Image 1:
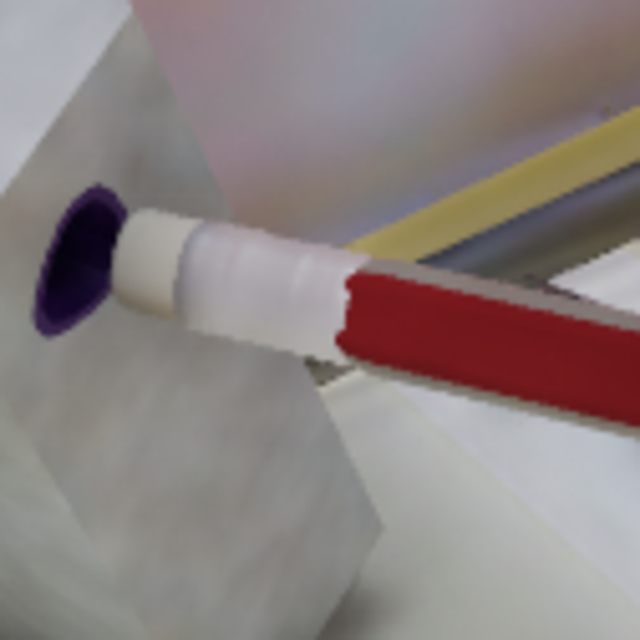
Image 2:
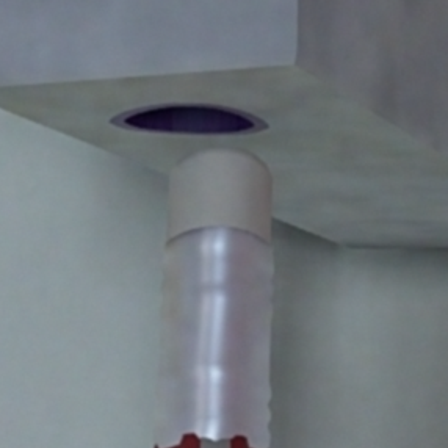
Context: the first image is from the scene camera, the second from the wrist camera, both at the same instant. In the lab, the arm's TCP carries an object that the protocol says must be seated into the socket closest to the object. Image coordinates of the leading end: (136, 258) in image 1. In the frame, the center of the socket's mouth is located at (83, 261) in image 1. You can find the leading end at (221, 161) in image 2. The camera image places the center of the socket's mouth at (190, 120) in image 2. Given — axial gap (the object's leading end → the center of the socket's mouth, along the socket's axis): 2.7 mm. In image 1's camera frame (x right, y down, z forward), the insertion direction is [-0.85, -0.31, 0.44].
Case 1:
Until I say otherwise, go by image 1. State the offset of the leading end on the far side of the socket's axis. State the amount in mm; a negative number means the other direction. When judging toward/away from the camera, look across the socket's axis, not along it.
1.5
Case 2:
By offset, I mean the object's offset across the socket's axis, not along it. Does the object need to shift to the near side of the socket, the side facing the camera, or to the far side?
near
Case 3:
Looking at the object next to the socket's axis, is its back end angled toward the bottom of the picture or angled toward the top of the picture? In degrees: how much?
up, 8°
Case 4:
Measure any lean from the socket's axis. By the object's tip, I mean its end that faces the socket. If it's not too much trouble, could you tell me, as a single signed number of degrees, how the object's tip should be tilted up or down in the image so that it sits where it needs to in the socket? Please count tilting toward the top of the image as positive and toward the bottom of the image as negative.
+8°
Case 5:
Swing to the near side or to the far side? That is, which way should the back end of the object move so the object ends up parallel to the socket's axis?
far side
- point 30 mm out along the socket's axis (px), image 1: (467, 430)
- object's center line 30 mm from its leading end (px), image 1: (514, 345)
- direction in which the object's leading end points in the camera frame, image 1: [-0.83, -0.13, 0.54]
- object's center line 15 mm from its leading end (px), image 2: (214, 386)
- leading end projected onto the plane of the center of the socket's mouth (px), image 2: (223, 121)
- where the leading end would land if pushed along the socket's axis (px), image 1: (103, 244)
